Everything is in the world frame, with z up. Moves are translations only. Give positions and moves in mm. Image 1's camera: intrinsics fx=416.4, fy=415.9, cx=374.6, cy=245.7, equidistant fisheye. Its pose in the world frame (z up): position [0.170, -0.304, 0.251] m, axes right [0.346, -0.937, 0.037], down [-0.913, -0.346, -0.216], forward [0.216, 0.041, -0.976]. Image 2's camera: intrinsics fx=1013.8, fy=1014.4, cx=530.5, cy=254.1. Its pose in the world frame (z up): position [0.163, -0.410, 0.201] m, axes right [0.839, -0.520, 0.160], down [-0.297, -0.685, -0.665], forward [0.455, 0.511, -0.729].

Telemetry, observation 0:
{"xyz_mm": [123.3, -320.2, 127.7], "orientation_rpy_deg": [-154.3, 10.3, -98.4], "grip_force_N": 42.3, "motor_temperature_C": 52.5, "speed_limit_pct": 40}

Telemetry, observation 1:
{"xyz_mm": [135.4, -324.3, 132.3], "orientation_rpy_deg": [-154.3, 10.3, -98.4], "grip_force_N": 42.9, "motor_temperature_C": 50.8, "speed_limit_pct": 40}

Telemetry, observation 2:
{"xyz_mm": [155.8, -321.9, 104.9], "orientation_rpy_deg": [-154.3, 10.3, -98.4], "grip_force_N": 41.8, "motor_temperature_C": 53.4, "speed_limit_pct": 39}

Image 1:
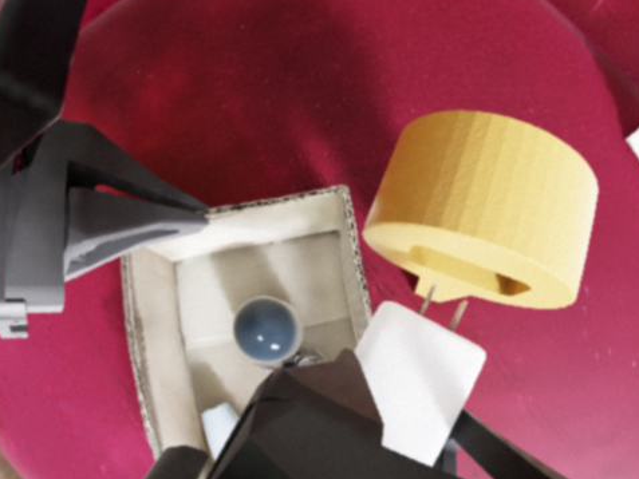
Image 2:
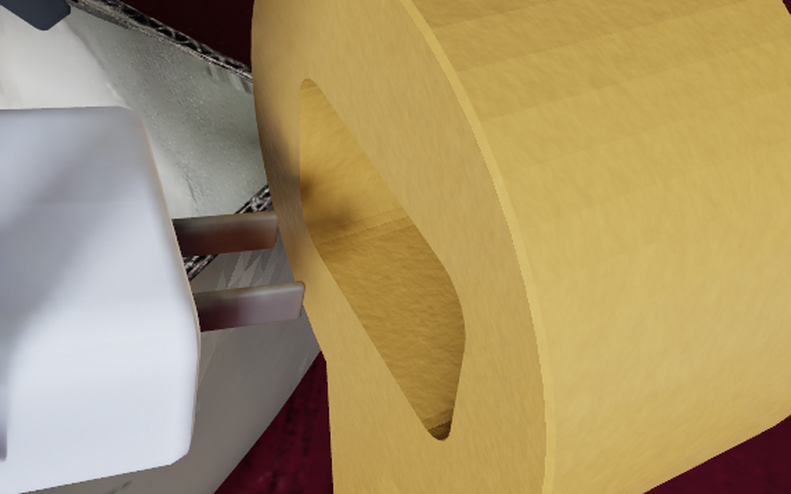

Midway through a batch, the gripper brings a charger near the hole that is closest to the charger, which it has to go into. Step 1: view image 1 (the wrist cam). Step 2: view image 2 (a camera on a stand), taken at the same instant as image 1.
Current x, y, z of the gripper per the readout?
[155.8, -321.9, 104.9]
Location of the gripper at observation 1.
[135.4, -324.3, 132.3]
